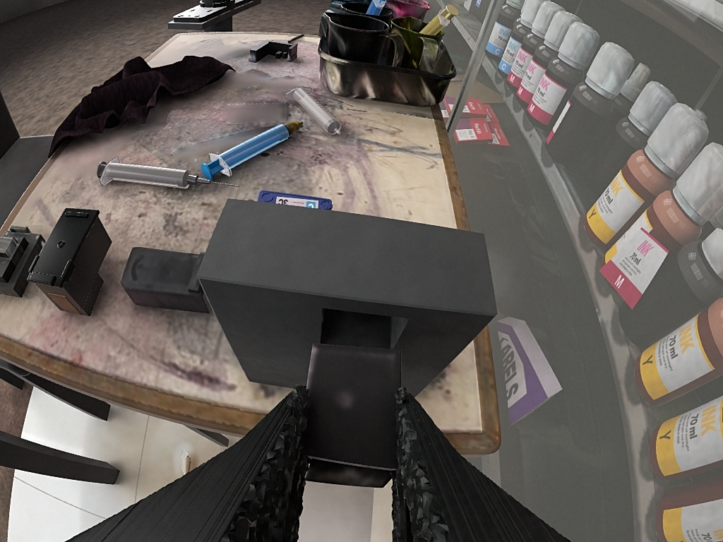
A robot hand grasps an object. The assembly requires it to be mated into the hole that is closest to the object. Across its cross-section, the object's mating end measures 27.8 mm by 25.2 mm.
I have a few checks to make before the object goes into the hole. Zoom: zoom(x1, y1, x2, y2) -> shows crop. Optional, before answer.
zoom(250, 250, 540, 540)
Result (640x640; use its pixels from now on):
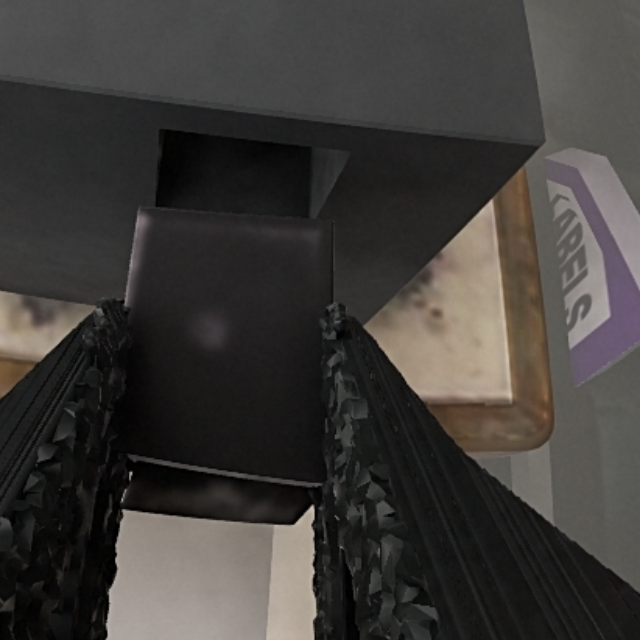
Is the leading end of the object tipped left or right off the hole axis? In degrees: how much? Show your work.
Leading end at (237, 248)
30 mm back along its center line: (217, 461)
If it were straight, that would be at (220, 461)
The difference has a component of 2.7 px left
At about 7.84 px/mm, that's 2.7 / 7.84 = 0.3 mm
Its rear end leans asin(0.3 / 30) = 1° that way, so its leading end points right
Answer: Right, 1°
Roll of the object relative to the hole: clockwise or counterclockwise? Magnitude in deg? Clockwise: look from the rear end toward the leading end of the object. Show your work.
Across its leading end, its midline runs from (150, 241) to (325, 254)
Matched to the hole, that would run from (150, 237) to (323, 258)
So it's rolled about 8° counterclockwise
Answer: Counterclockwise, 8°
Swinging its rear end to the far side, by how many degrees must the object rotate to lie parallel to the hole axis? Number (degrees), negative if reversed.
-1
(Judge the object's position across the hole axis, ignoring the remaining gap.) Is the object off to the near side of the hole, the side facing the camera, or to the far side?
near
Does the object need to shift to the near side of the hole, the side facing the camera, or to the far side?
far
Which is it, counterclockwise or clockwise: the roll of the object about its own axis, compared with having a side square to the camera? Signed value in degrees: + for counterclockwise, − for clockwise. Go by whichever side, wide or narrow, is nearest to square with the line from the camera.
+3
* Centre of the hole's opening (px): (243, 184)
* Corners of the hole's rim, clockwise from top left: (159, 128), (352, 151), (310, 228), (153, 210)
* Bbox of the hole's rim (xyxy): [153, 128, 352, 228]
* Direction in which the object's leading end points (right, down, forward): [0.08, -0.83, 0.56]
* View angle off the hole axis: 65°
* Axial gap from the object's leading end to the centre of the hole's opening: 11.0 mm
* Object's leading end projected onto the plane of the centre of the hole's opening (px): (243, 179)
